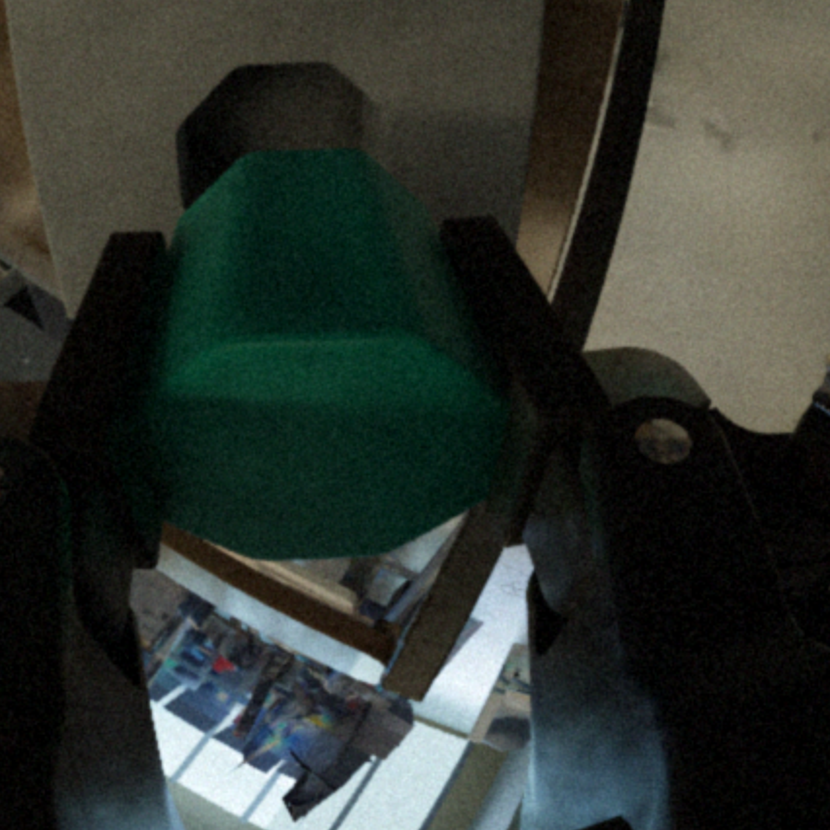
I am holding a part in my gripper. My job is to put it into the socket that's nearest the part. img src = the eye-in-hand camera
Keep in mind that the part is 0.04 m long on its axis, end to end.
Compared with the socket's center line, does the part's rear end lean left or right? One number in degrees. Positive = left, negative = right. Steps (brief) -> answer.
Leading end at x=305, y=261
30 mm back along its center line: x=315, y=405
If it were straight, that would be at x=339, y=406
The difference has a component of 23.2 px left
At about 9.07 px/mm, that's 23.2 / 9.07 = 2.6 mm
Its rear end leans asin(2.6 / 30) = 5° that way, so its leading end points right
Final answer: +5
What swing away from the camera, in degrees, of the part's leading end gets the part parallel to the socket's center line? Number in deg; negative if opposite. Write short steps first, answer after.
If it were straight, the part would be seen about 34° from end-on
It's seen about 33° from end-on
Its rear end leans 34 - 33 = 1° towards the camera, so its leading end points away from the camera
Final answer: -1
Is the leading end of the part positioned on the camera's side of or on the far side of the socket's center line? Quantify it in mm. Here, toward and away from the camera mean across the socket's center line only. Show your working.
Leading end at x=305, y=261, socket at x=284, y=164
Gap along the axis ≈ 28.7 mm
Pushed straight in, it lands at x=286, y=179
Its miss has a component of 14.8 px away from the camera
Scale that way ≈ 4.73 px/mm
Offset = 14.8 / 4.73 = 3.1 mm
Final answer: far side, 3.1 mm
